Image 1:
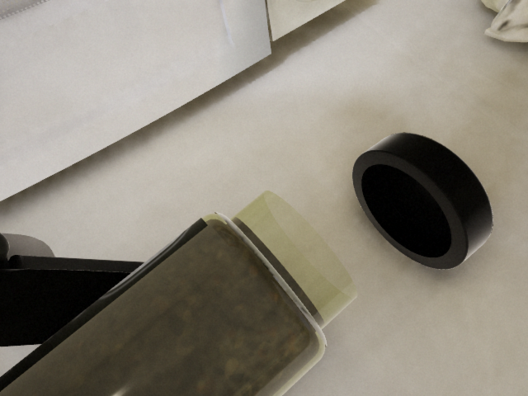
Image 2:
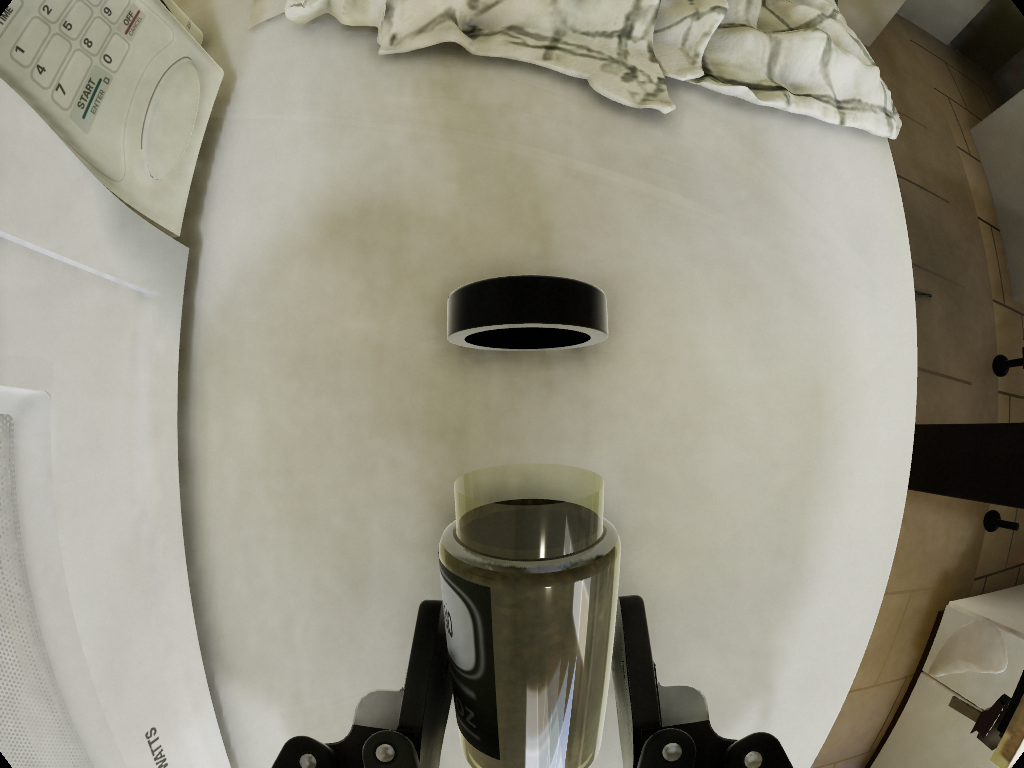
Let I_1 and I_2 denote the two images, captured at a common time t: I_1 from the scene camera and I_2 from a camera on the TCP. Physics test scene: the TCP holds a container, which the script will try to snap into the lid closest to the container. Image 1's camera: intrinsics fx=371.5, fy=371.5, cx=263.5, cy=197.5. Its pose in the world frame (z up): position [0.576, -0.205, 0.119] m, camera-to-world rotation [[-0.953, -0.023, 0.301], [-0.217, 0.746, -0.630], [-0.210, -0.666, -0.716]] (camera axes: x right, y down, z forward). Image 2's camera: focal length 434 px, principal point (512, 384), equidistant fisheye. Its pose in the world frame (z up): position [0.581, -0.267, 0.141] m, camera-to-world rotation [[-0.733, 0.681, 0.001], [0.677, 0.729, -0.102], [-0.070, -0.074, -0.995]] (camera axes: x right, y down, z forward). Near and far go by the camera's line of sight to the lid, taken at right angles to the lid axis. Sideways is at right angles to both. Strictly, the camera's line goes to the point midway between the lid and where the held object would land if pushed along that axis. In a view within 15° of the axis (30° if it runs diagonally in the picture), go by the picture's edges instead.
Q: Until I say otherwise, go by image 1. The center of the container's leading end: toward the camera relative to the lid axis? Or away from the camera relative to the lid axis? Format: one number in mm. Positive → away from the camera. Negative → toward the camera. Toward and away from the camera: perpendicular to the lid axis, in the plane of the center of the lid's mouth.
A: -16.8
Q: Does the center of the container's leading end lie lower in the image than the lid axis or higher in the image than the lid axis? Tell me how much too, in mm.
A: higher, 8.7 mm
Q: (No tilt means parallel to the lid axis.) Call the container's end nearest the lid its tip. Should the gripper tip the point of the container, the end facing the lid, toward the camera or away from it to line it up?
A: Away from it
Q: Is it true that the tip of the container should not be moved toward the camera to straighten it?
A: Yes
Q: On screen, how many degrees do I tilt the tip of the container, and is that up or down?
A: 4°, down
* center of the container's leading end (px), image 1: (307, 243)
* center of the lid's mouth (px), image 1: (401, 211)
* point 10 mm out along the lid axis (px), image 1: (379, 229)
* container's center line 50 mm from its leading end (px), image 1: (145, 383)
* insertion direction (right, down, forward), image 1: [0.80, -0.54, 0.26]
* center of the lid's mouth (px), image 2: (527, 339)
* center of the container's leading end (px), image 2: (529, 481)
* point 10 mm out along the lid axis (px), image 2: (528, 375)
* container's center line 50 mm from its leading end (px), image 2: (530, 653)
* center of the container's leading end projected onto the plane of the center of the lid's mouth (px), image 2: (527, 326)
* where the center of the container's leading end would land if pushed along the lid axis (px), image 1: (406, 169)
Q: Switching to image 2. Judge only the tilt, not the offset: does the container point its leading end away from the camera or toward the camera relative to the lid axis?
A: toward
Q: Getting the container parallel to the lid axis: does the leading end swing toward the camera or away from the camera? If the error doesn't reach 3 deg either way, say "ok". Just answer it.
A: away
